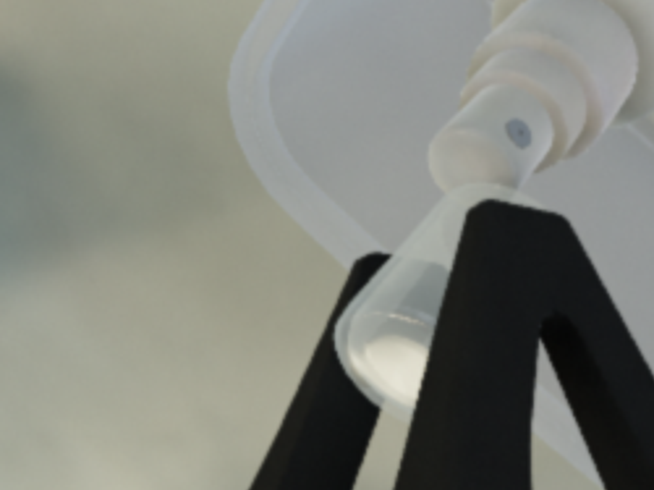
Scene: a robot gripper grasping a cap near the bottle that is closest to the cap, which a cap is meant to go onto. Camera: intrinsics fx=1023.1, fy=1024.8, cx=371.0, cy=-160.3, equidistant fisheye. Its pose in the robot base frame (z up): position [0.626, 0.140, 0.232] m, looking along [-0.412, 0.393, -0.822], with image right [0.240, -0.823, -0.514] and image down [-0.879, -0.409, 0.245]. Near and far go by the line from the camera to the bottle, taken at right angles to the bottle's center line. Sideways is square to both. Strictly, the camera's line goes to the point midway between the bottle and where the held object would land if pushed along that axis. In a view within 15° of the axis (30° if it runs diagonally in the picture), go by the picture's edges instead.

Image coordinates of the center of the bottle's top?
(469, 171)
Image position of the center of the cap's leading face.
(505, 244)
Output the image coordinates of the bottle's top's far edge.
(447, 200)
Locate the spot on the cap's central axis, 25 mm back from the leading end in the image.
(413, 365)
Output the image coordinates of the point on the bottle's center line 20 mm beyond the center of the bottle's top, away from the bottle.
(396, 252)
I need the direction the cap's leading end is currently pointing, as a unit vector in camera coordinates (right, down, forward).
[0.53, -0.30, 0.79]
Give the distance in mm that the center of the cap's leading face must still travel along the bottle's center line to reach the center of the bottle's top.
2.4 mm
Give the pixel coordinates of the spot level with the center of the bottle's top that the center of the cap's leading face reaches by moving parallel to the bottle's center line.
(513, 235)
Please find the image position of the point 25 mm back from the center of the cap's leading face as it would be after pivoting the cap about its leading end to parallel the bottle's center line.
(416, 357)
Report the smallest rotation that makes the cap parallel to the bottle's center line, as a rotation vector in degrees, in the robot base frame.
[0, 4, 0]
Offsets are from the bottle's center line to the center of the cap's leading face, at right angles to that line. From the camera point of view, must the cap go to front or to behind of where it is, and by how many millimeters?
To front, 4.2 mm
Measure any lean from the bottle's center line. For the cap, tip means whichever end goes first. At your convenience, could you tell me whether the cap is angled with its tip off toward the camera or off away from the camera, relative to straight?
Toward
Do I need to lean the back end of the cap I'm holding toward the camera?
Yes.
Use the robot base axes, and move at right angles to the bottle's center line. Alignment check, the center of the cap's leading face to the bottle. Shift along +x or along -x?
+x
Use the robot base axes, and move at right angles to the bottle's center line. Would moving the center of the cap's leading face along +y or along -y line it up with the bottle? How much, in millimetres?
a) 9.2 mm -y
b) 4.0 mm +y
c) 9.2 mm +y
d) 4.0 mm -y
c
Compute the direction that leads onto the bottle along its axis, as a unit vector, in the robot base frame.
[0.00, 0.00, -1.00]
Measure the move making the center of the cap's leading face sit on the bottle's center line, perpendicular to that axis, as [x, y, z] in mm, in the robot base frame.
[6.1, 9.2, 0.0]
